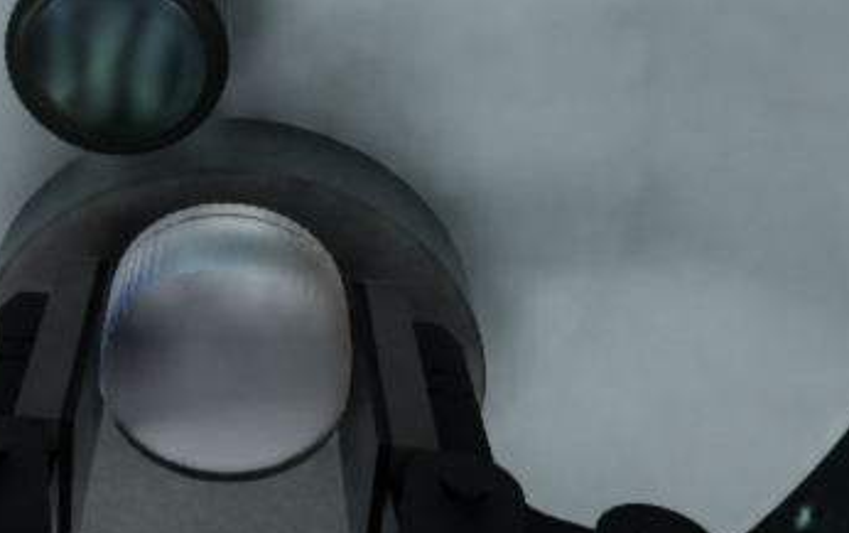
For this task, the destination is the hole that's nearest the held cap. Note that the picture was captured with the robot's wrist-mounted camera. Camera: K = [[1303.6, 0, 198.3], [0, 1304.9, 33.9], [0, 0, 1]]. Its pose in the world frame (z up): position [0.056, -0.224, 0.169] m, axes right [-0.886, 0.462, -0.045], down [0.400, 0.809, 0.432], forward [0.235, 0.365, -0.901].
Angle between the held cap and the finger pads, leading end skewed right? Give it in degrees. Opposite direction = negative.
0
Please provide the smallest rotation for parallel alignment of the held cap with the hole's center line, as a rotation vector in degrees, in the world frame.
[0, 0, 0]
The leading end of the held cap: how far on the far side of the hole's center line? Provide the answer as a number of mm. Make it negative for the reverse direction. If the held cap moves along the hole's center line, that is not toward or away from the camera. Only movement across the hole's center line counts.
-18.8
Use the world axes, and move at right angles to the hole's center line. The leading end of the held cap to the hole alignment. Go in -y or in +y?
+y
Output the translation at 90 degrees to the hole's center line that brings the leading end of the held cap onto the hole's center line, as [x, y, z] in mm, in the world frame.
[8.9, 16.5, 0.0]
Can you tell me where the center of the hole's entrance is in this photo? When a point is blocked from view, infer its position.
[225, 391]
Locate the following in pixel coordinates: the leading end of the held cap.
[227, 299]
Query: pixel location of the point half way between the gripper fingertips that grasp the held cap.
[225, 355]
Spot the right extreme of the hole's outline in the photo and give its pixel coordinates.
[346, 397]
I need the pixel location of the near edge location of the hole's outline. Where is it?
[229, 292]
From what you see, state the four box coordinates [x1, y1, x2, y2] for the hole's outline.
[104, 293, 345, 481]
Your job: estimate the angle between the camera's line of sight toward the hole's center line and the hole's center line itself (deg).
41 degrees
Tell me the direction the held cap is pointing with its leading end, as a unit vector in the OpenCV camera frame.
[0.05, -0.43, 0.90]
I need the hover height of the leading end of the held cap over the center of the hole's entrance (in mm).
2.9 mm
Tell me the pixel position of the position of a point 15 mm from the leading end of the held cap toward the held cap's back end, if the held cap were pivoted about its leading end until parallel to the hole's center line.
[224, 371]
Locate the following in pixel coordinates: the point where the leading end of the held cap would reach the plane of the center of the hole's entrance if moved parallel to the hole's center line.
[228, 287]
